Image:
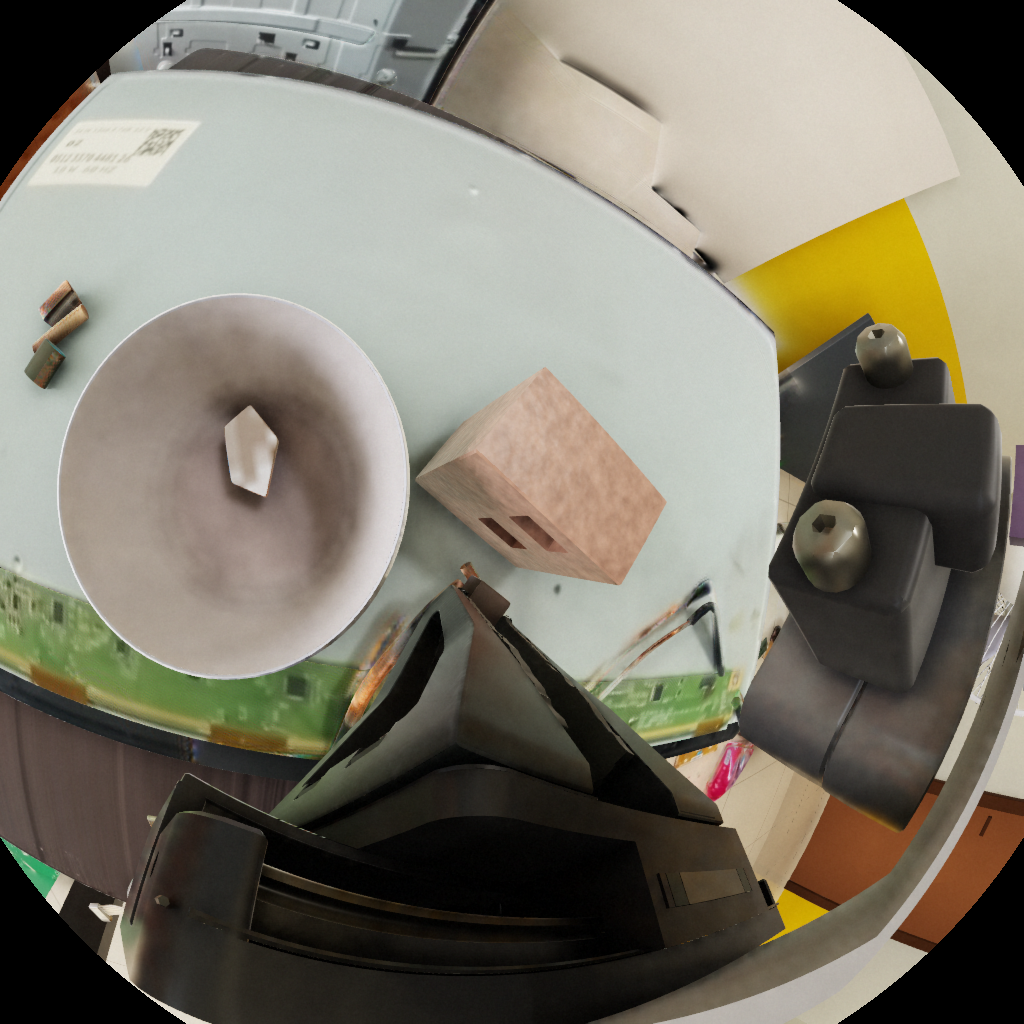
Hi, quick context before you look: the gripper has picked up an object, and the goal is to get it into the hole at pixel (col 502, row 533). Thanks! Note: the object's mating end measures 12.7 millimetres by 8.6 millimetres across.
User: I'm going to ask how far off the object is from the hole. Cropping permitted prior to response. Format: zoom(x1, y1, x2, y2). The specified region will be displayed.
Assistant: zoom(400, 480, 590, 670)
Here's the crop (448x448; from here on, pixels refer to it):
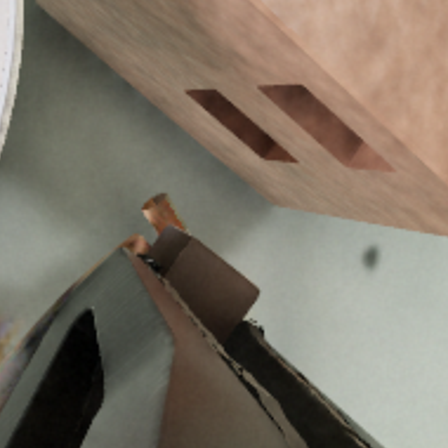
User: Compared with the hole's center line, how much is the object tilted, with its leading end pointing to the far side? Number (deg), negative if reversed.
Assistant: -4.1
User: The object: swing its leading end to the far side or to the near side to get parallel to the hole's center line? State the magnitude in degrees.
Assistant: 4.1 deg to the far side
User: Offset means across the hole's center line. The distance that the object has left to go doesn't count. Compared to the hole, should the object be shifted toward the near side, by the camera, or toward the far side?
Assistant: Toward the far side, 4.2 mm.
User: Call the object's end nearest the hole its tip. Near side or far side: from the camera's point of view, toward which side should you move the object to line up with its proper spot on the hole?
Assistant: Far side
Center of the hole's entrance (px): [240, 126]
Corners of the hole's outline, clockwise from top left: [182, 90], [215, 88], [301, 163], [263, 159]
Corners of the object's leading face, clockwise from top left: [168, 220], [192, 234], [265, 291], [236, 275]
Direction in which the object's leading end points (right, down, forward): [0.59, -0.77, 0.23]
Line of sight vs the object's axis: 86.8 deg
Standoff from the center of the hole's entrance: 16.3 mm
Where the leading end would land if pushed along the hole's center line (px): [289, 151]
